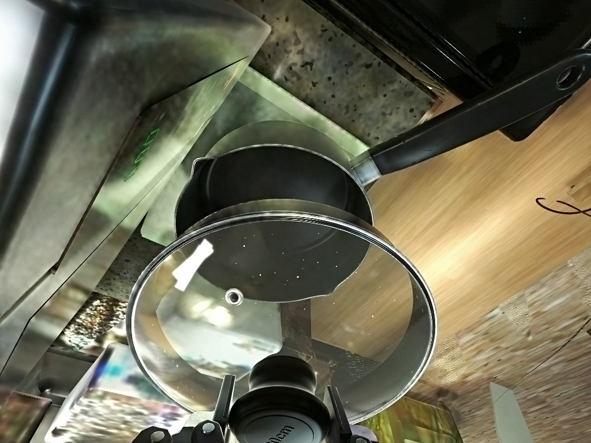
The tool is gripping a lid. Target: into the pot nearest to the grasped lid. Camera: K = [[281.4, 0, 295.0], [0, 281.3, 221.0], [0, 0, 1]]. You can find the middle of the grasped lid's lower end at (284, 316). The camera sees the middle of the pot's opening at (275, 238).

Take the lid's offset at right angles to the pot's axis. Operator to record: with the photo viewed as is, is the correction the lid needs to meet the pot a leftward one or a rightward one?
Leftward

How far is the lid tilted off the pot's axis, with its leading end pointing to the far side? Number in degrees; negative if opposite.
9

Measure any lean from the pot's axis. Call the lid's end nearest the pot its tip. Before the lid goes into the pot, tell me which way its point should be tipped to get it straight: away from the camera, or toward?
Toward

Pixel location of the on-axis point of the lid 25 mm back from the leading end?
(283, 343)

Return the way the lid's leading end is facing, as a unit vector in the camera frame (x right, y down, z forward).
[0.00, -0.44, 0.90]

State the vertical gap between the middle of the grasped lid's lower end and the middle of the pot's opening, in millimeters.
95.7

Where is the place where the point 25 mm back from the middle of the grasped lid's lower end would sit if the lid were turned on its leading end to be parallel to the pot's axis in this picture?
(284, 347)

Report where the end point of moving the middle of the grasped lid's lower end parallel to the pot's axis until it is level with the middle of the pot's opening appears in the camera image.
(287, 239)
